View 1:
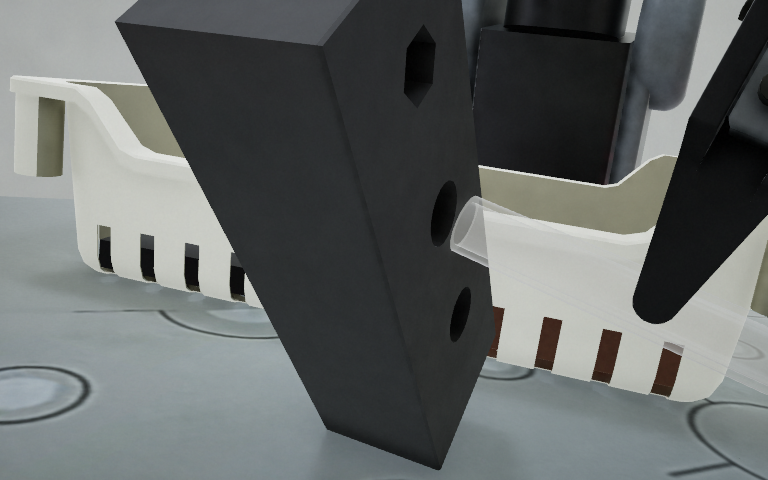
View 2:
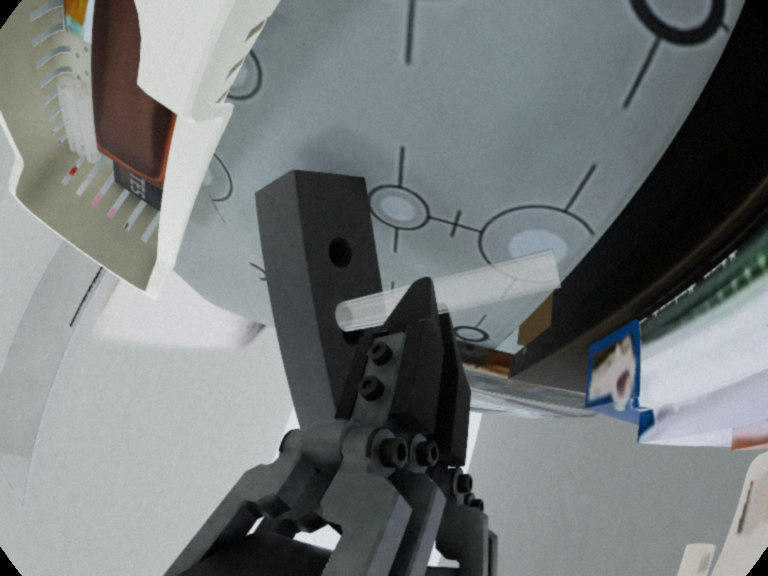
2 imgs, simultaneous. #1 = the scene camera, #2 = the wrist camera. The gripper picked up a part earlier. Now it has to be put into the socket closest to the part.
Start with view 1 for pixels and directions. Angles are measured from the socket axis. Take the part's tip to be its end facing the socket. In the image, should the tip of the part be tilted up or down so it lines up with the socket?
down

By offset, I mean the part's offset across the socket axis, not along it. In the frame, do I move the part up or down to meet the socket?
up

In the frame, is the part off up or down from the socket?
down

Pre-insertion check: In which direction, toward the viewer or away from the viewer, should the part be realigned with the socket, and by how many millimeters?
Toward the viewer, 9.4 mm

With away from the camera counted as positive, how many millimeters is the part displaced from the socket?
9.4 mm
